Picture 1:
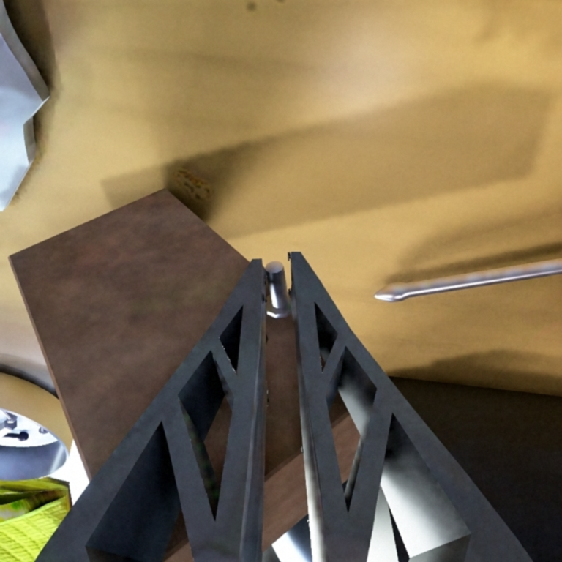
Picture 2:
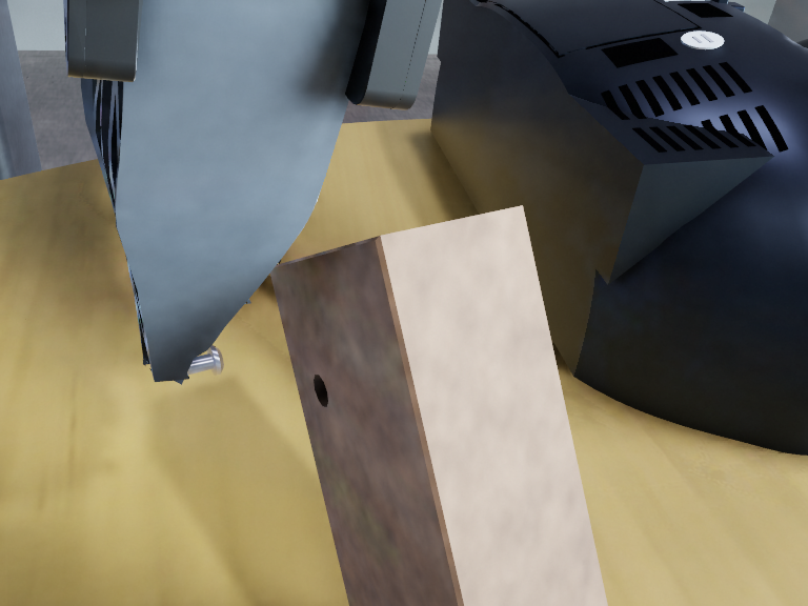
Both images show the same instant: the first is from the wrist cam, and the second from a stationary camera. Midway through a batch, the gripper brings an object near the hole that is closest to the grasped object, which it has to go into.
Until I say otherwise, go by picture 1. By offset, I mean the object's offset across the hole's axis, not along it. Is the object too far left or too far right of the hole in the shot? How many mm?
Right, 6 mm
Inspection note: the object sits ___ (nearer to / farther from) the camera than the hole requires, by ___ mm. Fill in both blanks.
Nearer to, 8 mm
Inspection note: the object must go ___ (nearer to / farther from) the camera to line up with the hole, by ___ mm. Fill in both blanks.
Farther from, 8 mm
